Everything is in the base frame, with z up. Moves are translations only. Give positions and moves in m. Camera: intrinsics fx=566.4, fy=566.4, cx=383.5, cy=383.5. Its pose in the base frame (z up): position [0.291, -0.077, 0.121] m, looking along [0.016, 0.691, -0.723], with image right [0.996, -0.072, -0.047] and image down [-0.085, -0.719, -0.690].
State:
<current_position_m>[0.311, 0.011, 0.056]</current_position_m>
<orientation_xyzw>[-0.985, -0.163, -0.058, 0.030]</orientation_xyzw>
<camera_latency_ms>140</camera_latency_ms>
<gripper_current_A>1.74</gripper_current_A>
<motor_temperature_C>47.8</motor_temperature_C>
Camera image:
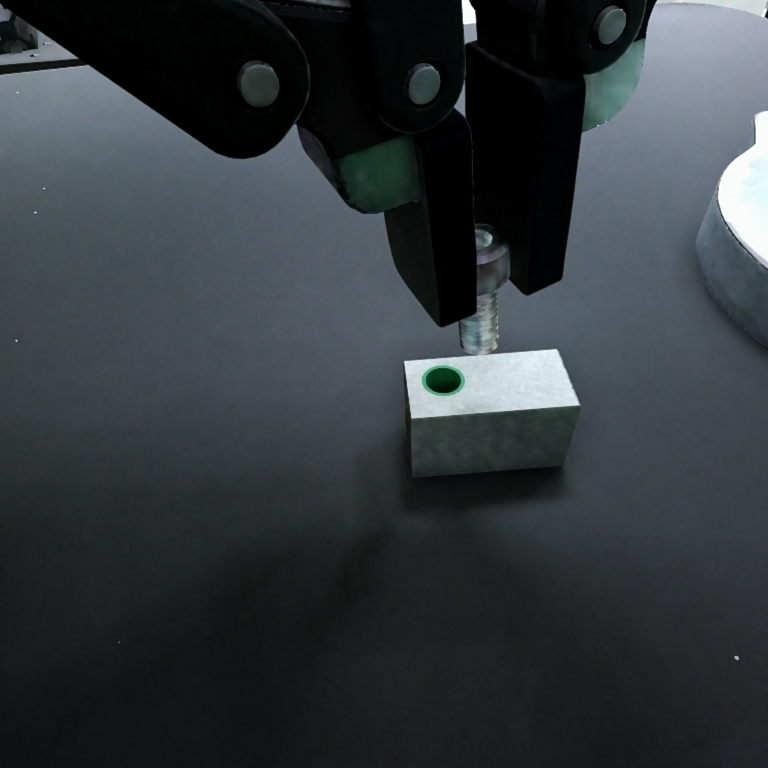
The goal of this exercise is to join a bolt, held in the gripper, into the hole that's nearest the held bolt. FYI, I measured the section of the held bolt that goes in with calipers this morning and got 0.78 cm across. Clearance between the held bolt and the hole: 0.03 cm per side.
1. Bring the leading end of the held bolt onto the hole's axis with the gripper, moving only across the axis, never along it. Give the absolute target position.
[0.305, 0.018, 0.056]

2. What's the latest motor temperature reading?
47.8 C

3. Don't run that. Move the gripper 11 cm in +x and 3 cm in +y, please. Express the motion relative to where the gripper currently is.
[0.110, 0.030, 0.000]
